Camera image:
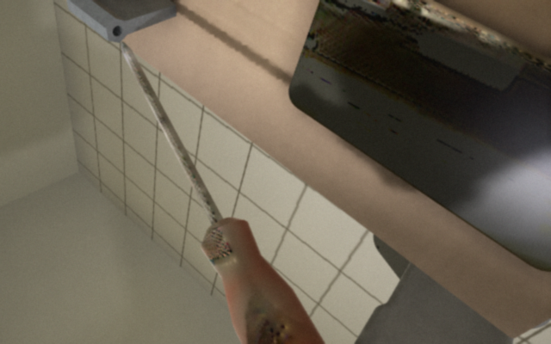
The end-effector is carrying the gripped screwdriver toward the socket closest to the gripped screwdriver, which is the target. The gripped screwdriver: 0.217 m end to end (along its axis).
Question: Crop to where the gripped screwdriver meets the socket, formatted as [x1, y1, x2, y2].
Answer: [80, 0, 180, 100]
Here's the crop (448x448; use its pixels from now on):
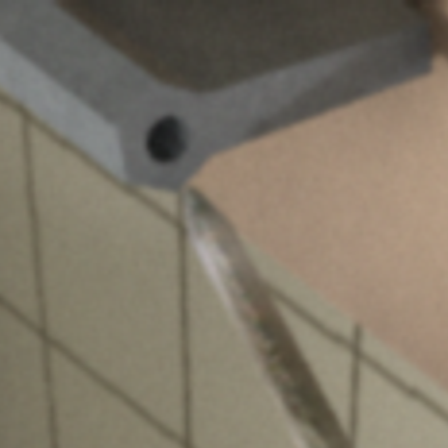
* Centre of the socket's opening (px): (168, 139)
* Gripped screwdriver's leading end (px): (190, 193)
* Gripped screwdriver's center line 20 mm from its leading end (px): (244, 293)
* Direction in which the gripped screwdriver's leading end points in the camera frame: [-0.50, -0.76, 0.42]
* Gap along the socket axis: 3.0 mm
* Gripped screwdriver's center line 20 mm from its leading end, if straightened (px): (293, 272)
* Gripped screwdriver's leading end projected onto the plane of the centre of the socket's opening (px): (175, 181)
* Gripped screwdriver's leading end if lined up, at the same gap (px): (183, 151)

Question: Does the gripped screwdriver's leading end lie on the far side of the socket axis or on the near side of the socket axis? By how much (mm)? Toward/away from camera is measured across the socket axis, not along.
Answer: 4.7 mm to the far side

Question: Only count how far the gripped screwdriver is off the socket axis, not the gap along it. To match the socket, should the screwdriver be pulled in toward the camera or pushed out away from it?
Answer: Pulled in

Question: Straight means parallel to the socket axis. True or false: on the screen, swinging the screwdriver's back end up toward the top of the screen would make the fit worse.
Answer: False

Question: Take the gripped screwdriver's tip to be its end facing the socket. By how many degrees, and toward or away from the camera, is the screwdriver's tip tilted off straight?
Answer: 10 degrees, away from the camera.

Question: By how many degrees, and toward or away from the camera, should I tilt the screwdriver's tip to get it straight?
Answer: 10 degrees, toward the camera.
